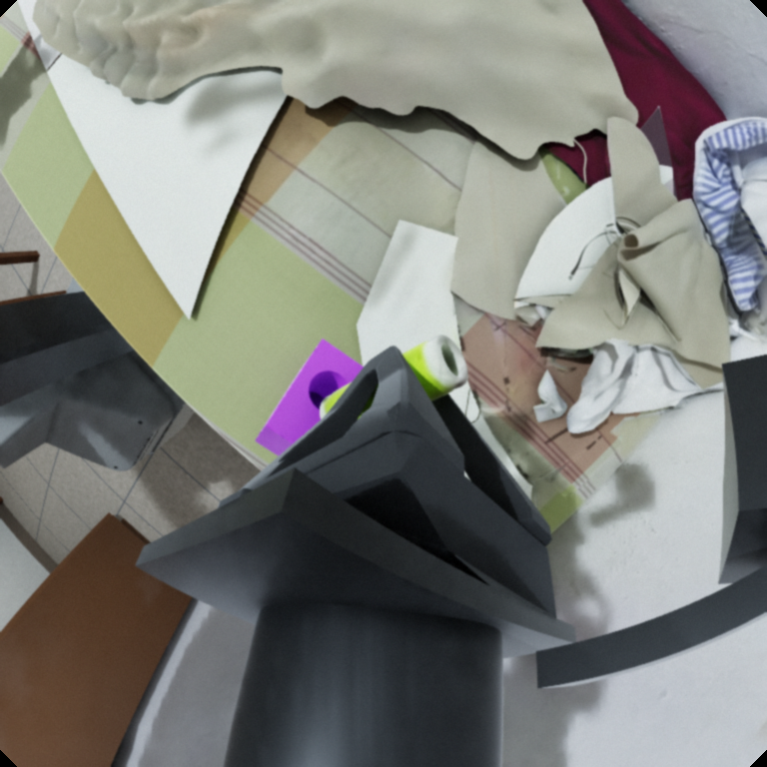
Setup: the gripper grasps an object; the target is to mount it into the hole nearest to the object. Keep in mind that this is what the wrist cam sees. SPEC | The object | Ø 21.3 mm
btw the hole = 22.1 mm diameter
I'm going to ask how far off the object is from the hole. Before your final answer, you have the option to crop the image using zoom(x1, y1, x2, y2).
zoom(270, 300, 500, 530)
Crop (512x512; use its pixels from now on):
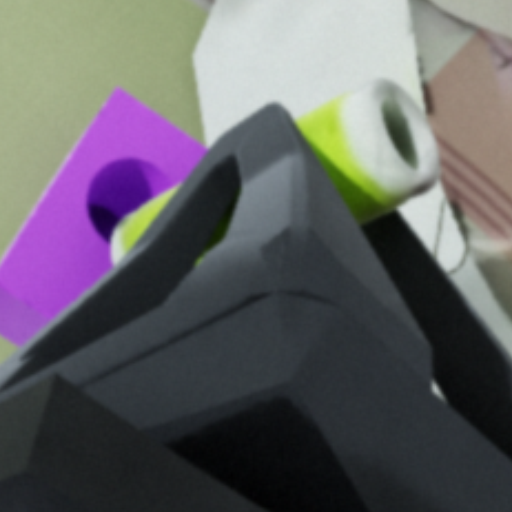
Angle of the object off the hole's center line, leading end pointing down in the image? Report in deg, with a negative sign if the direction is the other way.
10
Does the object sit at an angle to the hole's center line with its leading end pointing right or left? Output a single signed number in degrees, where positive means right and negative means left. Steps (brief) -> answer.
Leading end at (147, 261)
50 mm back along its center line: (336, 167)
If it were straight, that would be at (249, 193)
The difference has a component of 101.2 px right
At about 5.48 px/mm, that's 101.2 / 5.48 = 18.5 mm
Its tail end leans asin(18.5 / 50) = 22° that way, so its leading end points left
So: -22
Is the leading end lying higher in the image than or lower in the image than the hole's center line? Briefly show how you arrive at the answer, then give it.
Leading end at (147, 261), hole at (134, 204)
Gap along the axis ≈ 10.6 mm
Pushed straight in, it lands at (132, 270)
Its miss has a component of 66.0 px down in the image
Scale that way ≈ 4.34 px/mm
Offset = 66.0 / 4.34 = 15.2 mm
So: lower
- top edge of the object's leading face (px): (143, 216)
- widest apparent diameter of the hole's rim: 98 px
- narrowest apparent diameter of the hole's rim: 89 px
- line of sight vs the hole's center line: 24 deg
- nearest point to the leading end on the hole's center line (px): (149, 191)
